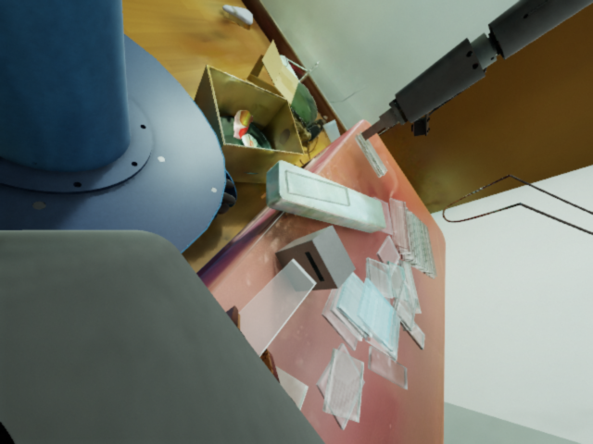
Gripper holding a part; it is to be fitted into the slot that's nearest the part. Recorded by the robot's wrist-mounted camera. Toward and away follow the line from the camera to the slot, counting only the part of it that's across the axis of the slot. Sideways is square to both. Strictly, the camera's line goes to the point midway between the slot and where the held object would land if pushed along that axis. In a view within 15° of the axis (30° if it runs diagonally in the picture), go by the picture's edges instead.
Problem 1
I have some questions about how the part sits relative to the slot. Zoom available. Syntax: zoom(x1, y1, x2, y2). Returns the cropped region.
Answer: zoom(210, 200, 350, 340)
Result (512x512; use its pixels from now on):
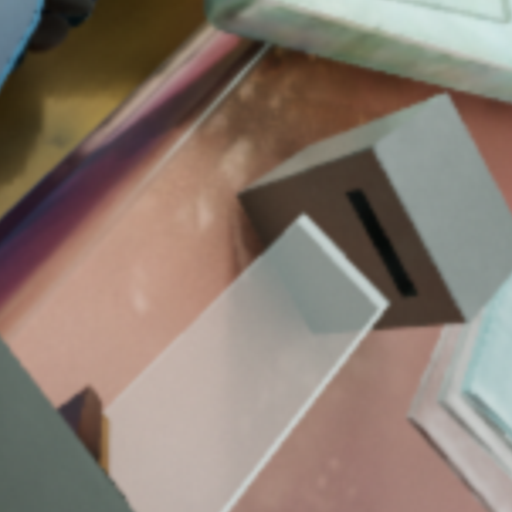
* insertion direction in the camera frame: [0.64, -0.37, 0.67]

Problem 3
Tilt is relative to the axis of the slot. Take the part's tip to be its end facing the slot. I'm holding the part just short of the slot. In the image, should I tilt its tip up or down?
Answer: Down

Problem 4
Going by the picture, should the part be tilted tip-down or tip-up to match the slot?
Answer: tip-down
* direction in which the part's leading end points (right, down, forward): [0.58, -0.46, 0.68]

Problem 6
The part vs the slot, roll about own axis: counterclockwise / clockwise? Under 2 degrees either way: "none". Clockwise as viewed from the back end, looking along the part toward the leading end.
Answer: counterclockwise
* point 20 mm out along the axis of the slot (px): [328, 291]
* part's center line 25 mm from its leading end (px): [273, 338]
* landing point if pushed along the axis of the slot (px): [373, 234]
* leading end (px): [342, 261]
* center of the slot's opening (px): [382, 243]
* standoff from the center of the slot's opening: 11.9 mm
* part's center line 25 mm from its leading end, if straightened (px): [265, 327]
